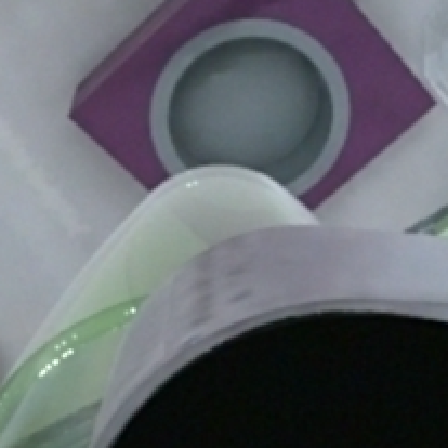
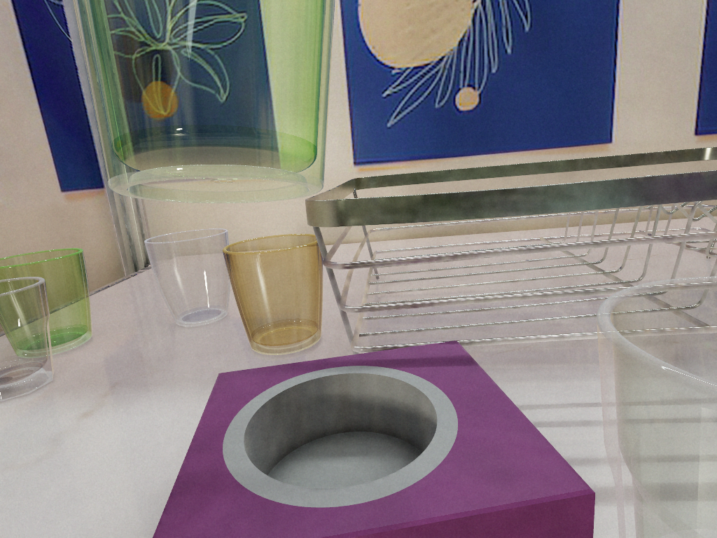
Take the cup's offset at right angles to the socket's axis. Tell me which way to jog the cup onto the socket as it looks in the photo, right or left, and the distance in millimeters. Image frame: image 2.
Right, 27.4 millimeters

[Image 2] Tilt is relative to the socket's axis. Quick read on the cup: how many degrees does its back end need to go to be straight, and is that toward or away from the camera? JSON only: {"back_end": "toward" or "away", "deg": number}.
{"back_end": "toward", "deg": 10}

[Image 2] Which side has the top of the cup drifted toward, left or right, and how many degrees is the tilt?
Right, 5°

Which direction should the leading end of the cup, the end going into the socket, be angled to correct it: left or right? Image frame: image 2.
right

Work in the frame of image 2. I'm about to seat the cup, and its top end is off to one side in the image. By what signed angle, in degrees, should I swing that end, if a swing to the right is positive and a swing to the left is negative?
-5°
